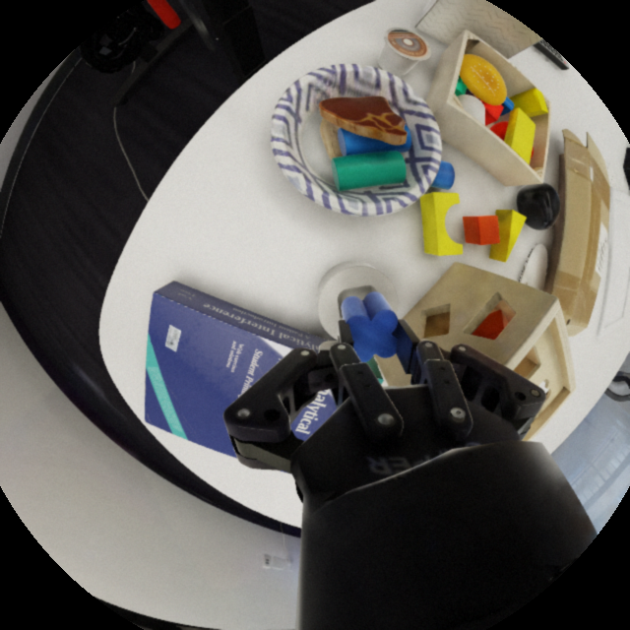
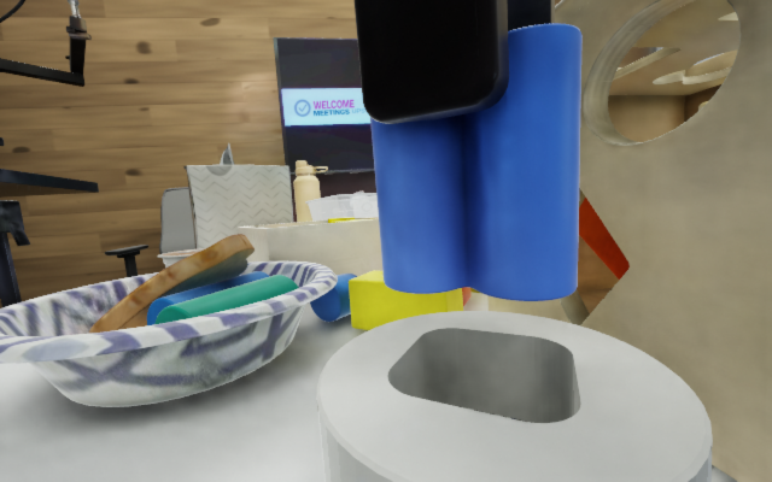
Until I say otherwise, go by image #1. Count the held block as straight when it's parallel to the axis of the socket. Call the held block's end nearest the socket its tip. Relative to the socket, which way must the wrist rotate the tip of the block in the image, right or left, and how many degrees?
Left, 4 degrees
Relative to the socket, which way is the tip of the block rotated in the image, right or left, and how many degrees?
Right, 4 degrees
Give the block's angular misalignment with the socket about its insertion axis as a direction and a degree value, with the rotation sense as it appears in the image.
anticlockwise 3 deg
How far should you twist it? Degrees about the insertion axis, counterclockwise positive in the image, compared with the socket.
-3
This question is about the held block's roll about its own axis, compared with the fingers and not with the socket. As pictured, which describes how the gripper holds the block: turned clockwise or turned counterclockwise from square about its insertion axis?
It's held turned counterclockwise from square.
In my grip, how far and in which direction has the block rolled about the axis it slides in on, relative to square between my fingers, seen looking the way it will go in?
11° counterclockwise
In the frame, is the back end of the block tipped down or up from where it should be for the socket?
down
